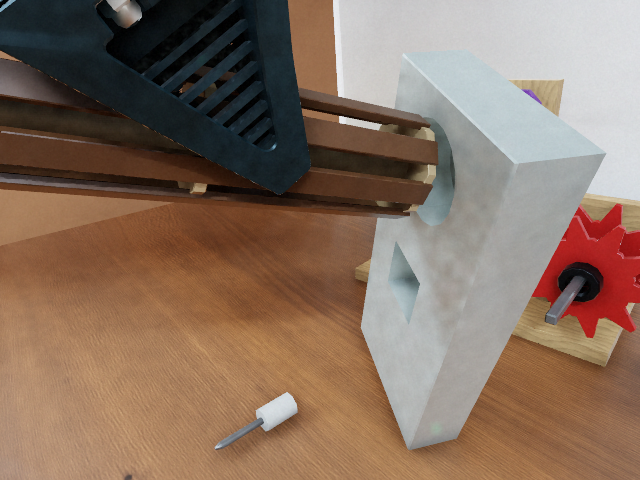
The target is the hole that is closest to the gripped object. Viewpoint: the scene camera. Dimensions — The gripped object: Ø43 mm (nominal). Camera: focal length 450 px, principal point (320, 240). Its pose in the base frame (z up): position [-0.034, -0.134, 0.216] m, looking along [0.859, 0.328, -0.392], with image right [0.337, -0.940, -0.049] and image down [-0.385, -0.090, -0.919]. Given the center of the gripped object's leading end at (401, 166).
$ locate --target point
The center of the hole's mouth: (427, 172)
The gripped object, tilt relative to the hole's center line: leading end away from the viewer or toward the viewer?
away
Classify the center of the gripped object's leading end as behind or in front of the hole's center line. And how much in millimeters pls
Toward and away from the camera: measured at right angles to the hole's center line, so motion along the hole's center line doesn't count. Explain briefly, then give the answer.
Leading end at (401, 166), hole at (427, 172)
Gap along the axis ≈ 9.6 mm
Pushed straight in, it lands at (422, 164)
Its miss has a component of 3.9 px away from the viewer
Scale that way ≈ 1.07 px/mm
Offset = 3.9 / 1.07 = 3.6 mm
=> behind, 3.6 mm
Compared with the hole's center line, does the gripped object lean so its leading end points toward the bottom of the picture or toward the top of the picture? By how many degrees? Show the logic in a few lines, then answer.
Leading end at (401, 166)
50 mm back along its center line: (293, 150)
If it were straight, that would be at (283, 180)
The difference has a component of 26.5 px toward the top of the picture
At about 2.68 px/mm, that's 26.5 / 2.68 = 9.9 mm
Its rear end leans asin(9.9 / 50) = 11° that way, so its leading end points toward the bottom of the picture
=> down, 11 degrees
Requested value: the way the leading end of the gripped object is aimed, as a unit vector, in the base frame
[0.70, -0.66, -0.27]
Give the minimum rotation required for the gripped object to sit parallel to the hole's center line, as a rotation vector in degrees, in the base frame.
[-13, -9, -13]
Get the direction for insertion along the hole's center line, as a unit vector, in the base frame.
[0.55, -0.83, 0.00]
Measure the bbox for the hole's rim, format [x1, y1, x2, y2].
[405, 117, 455, 225]
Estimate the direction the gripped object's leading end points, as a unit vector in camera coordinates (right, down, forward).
[0.87, 0.04, 0.49]
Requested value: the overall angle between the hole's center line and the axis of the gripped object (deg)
20 degrees
